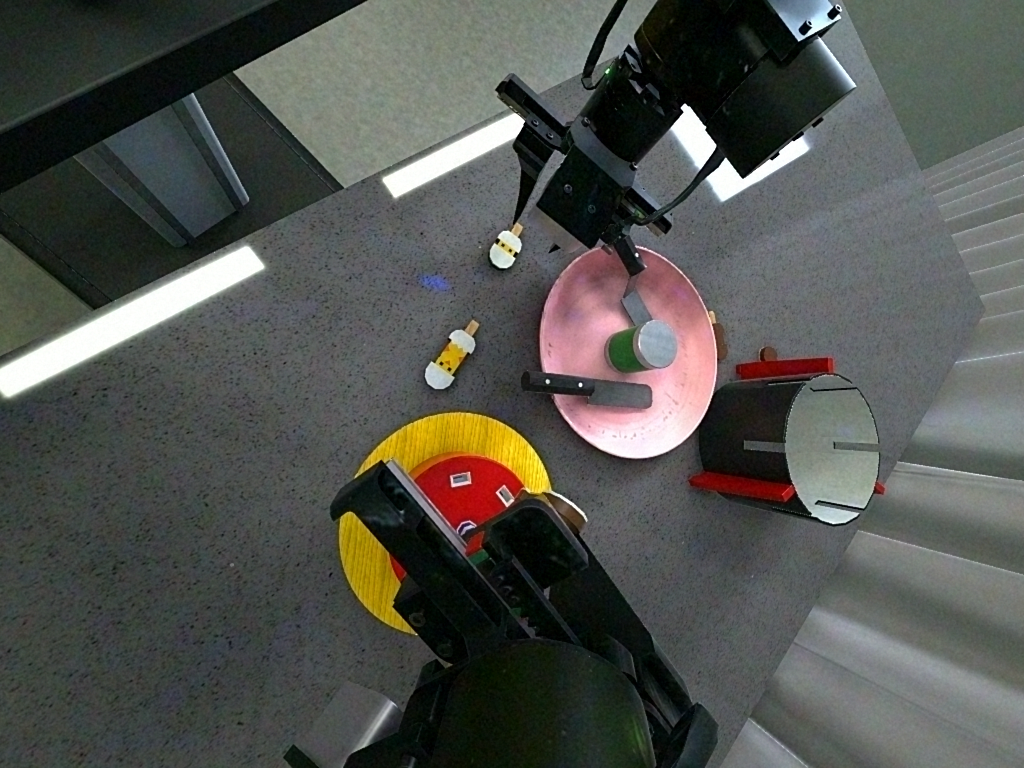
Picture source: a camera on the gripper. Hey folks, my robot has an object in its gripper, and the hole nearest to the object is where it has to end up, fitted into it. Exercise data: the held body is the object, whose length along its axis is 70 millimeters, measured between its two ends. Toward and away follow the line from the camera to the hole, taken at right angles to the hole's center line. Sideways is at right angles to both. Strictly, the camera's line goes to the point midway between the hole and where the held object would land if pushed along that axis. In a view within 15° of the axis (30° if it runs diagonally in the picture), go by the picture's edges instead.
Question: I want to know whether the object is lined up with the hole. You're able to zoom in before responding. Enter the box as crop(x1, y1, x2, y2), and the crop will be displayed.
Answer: crop(460, 450, 560, 550)
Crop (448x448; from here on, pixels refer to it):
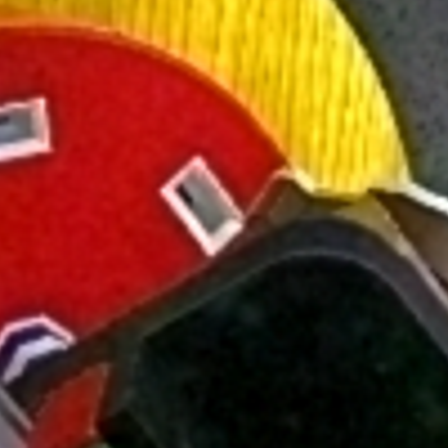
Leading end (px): [259, 236]
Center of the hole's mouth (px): [204, 206]
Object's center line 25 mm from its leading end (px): [334, 252]
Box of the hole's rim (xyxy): [169, 166, 238, 247]
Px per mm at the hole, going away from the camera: 5.7
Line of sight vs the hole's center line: 23°
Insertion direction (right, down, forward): [-0.36, 0.08, 0.93]
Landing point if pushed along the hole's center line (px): [201, 203]

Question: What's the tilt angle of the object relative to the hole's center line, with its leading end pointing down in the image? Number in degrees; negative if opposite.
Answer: 7

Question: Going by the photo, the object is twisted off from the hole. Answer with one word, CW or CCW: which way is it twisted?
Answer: CCW

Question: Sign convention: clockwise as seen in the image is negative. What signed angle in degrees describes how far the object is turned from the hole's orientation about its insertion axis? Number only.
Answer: 10

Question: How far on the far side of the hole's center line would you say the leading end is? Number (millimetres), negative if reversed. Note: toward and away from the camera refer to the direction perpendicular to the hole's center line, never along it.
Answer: -0.7
